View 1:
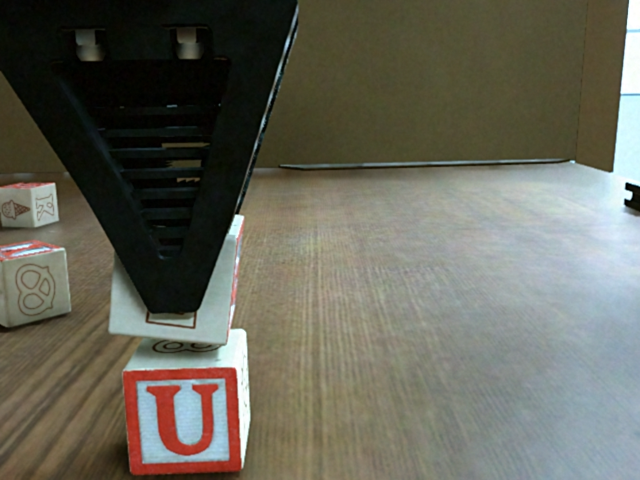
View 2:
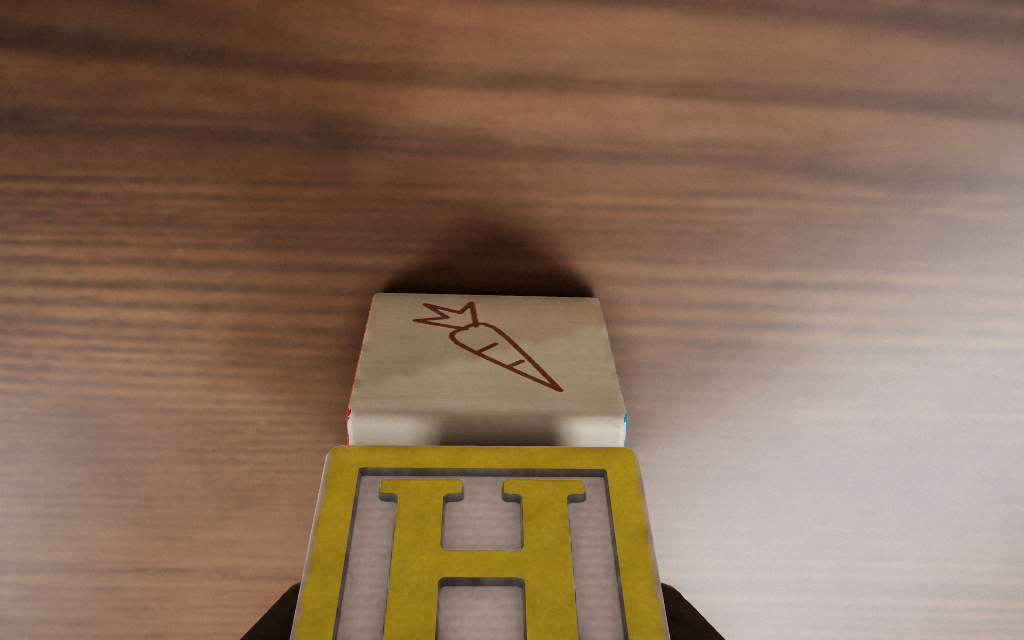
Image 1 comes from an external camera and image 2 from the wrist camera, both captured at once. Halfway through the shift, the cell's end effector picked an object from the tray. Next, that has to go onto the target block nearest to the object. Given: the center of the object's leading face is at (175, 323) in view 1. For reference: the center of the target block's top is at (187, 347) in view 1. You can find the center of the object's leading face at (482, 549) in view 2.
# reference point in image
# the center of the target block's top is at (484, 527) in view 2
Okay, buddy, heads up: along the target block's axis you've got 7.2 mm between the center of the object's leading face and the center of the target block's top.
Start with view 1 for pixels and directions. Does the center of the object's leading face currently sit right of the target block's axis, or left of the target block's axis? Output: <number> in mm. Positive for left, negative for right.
3

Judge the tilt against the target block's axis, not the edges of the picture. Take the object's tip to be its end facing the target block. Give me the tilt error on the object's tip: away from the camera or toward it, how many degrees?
Away from the camera, 2°

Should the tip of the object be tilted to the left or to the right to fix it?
The tip should be tilted to the right.

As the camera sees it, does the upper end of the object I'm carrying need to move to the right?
No

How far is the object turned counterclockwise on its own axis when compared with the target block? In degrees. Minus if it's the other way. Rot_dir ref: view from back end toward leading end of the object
1

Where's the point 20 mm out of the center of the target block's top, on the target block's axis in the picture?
(183, 277)

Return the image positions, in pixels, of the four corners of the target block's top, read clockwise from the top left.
(144, 331), (245, 328), (237, 366), (120, 369)

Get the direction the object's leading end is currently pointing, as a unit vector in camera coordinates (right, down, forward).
[-0.13, 0.97, 0.21]

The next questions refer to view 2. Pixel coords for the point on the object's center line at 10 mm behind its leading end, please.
(481, 630)

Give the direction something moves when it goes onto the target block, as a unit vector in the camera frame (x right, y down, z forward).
[-0.03, -0.46, 0.89]

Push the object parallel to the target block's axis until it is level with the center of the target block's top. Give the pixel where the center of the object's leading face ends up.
(482, 506)

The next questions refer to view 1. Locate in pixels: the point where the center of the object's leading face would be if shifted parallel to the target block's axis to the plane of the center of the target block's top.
(177, 348)
